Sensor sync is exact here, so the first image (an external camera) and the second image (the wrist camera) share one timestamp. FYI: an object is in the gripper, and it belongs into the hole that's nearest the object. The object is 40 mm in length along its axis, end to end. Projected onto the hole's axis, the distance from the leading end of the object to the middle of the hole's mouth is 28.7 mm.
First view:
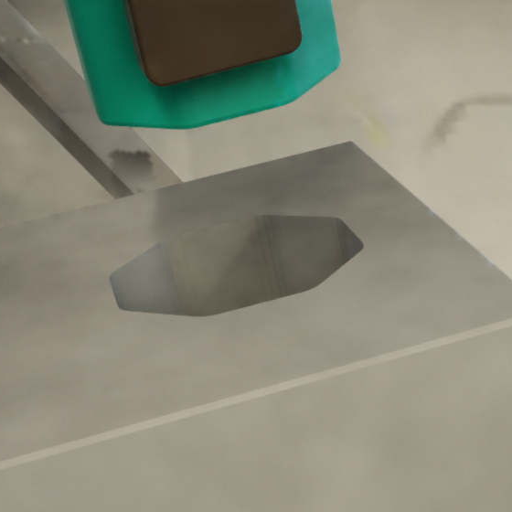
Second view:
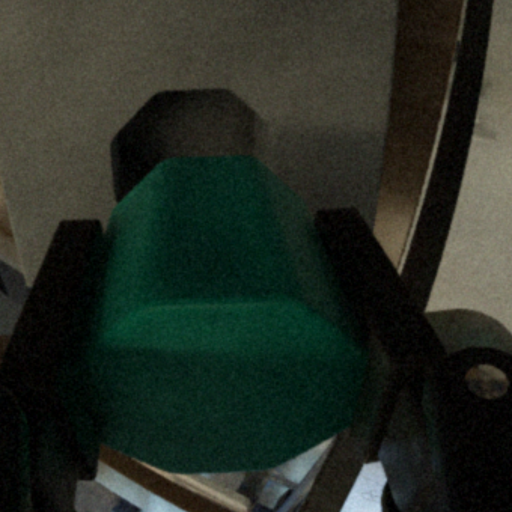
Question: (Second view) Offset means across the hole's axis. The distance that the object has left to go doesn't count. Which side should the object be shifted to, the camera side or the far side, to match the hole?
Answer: The camera side, 3.1 mm.
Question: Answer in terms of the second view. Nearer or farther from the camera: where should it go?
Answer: nearer
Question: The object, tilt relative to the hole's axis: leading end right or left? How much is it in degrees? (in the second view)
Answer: right, 4.9°
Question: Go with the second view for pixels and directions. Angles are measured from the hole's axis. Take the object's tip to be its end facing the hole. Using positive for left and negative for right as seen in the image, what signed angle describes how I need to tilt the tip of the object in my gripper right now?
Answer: 4.9°
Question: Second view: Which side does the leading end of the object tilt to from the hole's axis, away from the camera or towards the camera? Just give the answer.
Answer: away
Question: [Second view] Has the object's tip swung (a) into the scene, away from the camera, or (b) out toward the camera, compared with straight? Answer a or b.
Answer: a
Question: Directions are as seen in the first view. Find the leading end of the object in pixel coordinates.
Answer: [214, 81]
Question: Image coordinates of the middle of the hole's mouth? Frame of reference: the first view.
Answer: [234, 261]
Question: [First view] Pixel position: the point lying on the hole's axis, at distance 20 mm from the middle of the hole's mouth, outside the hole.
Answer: [207, 141]
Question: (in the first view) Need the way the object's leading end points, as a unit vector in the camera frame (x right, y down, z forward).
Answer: [0.16, 0.85, 0.50]
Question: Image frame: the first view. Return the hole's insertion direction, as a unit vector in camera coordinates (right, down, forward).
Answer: [0.17, 0.89, 0.42]
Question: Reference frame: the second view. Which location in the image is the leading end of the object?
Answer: [210, 243]
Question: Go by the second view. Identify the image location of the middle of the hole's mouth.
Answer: [194, 167]
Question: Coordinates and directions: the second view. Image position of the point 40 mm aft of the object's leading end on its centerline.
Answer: [222, 408]
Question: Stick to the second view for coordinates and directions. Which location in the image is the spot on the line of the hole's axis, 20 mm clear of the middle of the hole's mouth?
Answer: [203, 207]
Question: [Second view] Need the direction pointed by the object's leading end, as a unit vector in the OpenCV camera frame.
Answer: [-0.08, -0.35, 0.93]
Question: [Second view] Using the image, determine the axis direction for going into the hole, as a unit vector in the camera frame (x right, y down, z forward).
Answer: [-0.16, -0.36, 0.92]
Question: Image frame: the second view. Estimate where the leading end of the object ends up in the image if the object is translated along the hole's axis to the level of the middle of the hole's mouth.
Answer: [195, 179]
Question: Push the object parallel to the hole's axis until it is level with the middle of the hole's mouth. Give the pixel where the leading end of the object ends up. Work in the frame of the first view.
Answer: [253, 255]
